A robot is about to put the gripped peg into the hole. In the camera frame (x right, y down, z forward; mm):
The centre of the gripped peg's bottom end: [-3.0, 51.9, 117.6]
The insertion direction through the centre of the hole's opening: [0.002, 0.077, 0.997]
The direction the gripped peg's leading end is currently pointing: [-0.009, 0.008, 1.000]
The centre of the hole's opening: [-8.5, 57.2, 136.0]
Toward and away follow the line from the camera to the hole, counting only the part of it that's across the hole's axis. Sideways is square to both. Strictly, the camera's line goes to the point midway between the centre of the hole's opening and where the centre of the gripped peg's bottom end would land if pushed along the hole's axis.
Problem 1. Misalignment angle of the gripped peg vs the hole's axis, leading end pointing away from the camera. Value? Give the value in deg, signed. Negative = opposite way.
-3.8

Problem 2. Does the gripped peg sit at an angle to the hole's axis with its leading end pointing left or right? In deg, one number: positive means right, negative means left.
-1.2

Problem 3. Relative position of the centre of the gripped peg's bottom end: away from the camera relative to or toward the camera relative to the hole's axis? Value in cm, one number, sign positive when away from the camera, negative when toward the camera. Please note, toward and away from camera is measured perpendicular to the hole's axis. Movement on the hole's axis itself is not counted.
-0.45

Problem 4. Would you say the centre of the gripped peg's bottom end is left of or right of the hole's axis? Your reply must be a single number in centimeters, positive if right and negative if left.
0.50
